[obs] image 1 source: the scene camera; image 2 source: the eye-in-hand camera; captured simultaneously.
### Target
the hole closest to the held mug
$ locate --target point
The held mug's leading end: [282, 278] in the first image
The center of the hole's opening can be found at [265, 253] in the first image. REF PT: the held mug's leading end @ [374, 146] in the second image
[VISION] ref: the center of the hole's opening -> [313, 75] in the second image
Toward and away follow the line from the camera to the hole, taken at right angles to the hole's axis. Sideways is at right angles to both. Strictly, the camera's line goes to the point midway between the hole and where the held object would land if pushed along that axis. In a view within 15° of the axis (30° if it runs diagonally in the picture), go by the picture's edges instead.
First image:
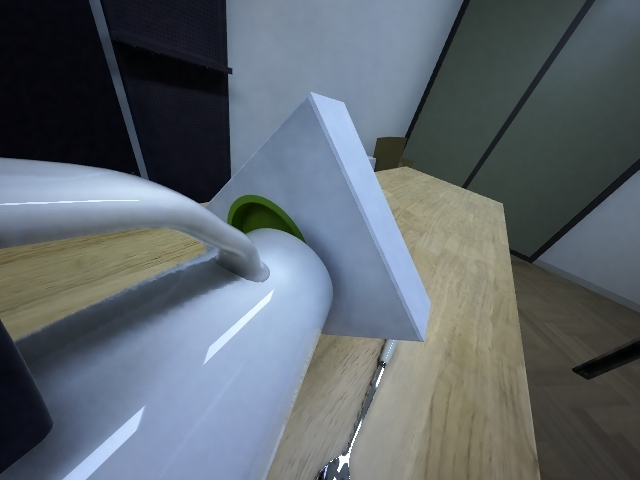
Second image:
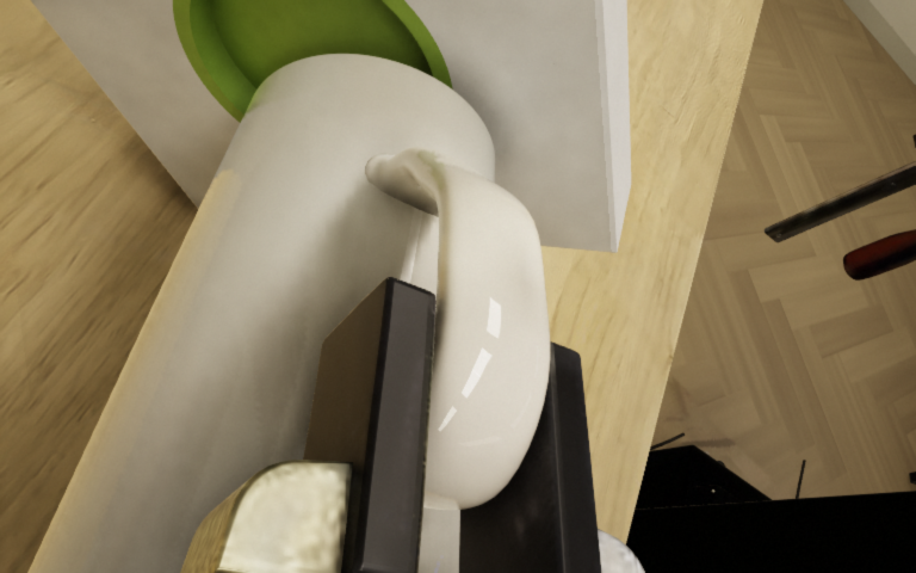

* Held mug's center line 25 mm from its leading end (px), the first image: [255, 306]
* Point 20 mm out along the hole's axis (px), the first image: [240, 267]
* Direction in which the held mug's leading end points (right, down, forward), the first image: [0.38, -0.42, 0.82]
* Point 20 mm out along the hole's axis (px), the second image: [283, 125]
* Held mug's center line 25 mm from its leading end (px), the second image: [356, 218]
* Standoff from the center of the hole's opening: 8 mm
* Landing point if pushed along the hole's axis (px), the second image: [384, 125]
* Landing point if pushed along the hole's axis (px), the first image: [290, 271]
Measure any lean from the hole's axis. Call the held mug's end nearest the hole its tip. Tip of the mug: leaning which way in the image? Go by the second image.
Left
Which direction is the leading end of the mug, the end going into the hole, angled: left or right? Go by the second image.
left
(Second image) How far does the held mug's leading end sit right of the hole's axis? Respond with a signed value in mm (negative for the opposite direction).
23
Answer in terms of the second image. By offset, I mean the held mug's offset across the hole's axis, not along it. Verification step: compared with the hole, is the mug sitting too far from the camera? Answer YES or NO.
YES
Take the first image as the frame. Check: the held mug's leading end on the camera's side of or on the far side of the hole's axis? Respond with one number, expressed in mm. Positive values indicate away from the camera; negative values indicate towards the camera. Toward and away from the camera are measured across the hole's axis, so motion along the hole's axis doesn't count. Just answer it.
-12
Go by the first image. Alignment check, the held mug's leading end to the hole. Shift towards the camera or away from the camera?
Away
